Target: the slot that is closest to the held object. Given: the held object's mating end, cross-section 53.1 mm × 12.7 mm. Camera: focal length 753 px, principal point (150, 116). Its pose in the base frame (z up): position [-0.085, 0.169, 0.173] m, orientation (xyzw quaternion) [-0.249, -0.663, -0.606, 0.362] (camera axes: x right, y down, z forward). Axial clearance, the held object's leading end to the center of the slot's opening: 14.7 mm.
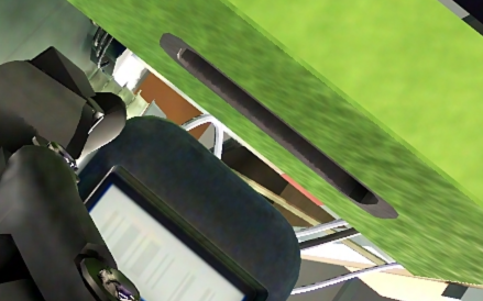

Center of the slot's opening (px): (275, 127)
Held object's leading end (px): (229, 170)
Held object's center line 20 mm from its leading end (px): (174, 242)
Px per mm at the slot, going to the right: 4.5
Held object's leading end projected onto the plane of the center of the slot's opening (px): (267, 119)
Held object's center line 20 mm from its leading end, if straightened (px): (173, 243)

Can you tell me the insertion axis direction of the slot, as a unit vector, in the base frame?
[-1.00, 0.00, 0.00]

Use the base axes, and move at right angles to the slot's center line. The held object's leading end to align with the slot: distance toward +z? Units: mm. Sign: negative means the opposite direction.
2.6

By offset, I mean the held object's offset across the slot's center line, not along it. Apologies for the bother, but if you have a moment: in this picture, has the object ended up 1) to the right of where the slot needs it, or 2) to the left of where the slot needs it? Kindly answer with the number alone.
2

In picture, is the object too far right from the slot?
No

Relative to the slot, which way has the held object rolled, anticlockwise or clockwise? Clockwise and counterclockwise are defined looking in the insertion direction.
Clockwise

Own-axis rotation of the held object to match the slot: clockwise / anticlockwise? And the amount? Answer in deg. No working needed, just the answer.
Anticlockwise, 7.5°

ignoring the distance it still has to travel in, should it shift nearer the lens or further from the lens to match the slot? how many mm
further from the lens, 1.8 mm

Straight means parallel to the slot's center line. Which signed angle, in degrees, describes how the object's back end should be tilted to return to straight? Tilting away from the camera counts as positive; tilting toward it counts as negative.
+4.8°

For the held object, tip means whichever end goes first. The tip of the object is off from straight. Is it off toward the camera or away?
away
